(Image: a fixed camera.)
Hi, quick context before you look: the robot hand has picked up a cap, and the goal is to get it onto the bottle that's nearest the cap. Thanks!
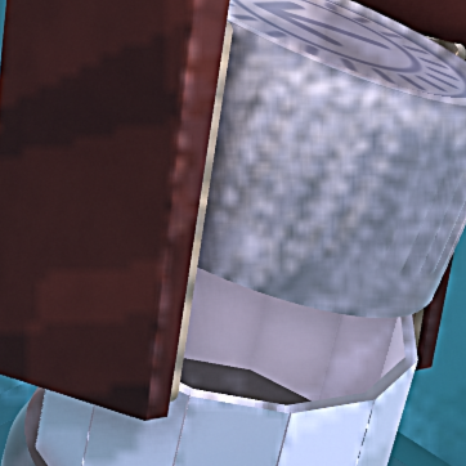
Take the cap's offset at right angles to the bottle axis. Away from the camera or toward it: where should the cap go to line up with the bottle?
Toward it
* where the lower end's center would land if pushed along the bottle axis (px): (229, 268)
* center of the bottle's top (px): (241, 303)
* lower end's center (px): (241, 216)
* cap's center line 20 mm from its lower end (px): (309, 56)
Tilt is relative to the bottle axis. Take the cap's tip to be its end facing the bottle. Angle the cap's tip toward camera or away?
away
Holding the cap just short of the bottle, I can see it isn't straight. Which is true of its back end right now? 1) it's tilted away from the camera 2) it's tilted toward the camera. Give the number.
1
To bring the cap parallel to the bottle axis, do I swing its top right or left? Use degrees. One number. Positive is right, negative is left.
-9
